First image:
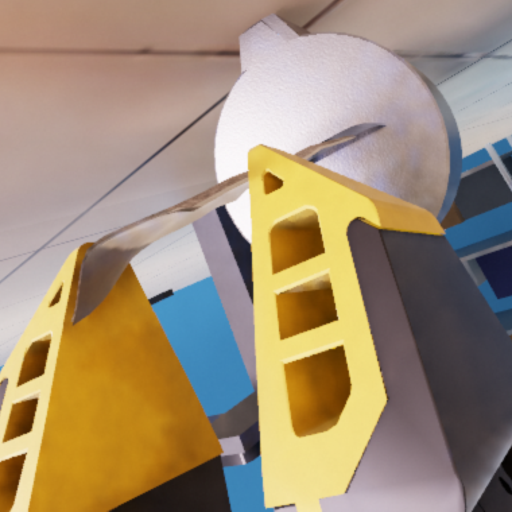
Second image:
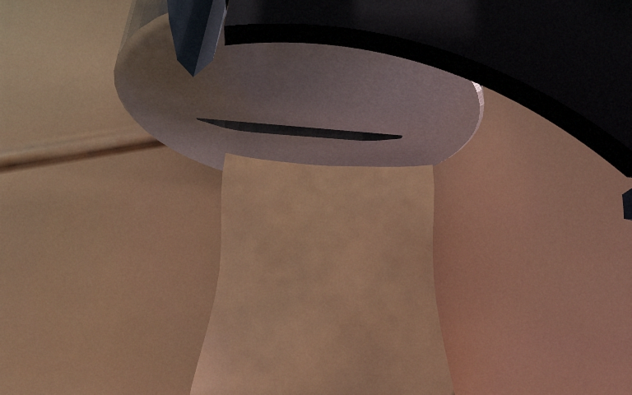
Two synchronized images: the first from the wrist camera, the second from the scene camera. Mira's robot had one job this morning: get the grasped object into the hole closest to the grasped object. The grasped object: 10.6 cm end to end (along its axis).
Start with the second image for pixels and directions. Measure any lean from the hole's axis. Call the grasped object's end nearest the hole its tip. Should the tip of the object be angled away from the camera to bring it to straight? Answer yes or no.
no
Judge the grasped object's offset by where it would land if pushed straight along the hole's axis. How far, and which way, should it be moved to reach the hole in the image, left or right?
9 mm left
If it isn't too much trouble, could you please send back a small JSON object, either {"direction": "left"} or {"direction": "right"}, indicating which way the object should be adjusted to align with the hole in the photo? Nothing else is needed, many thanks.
{"direction": "left"}
